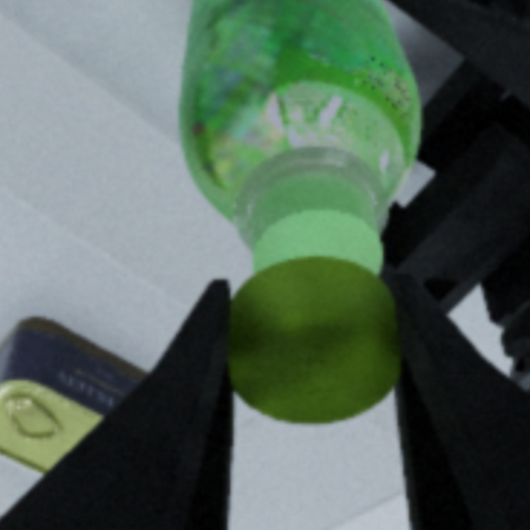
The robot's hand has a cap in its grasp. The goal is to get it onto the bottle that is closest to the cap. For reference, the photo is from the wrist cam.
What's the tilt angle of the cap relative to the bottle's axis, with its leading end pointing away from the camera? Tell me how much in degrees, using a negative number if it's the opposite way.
-1.2
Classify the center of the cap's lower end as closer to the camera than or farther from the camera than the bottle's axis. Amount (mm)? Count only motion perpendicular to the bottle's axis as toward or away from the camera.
0.3 mm closer
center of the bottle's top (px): (317, 262)
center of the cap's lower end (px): (312, 318)
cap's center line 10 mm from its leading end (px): (314, 360)
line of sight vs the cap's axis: 46.8°
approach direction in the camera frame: [-0.02, -0.66, 0.75]
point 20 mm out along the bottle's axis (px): (326, 336)
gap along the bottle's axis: 15.4 mm
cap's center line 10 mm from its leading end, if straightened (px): (315, 360)
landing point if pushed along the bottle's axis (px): (306, 262)
